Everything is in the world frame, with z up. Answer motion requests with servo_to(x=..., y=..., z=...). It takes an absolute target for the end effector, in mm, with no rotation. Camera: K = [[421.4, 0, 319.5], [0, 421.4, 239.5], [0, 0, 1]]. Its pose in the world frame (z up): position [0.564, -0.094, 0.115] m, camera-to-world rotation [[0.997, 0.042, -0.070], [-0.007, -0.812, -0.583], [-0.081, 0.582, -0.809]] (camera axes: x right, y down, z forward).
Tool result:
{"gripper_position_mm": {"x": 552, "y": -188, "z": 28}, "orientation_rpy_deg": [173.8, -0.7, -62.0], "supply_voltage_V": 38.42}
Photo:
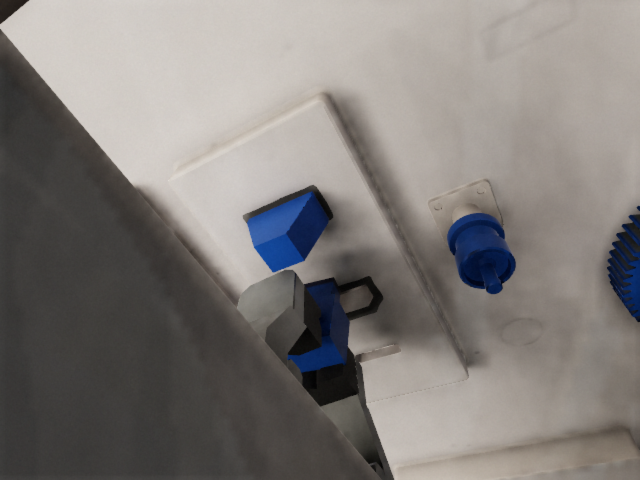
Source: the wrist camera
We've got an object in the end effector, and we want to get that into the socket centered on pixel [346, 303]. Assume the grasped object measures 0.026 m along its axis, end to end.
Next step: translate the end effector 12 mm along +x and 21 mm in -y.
servo_to(x=564, y=-209, z=28)

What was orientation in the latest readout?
[173.8, -0.7, -62.0]
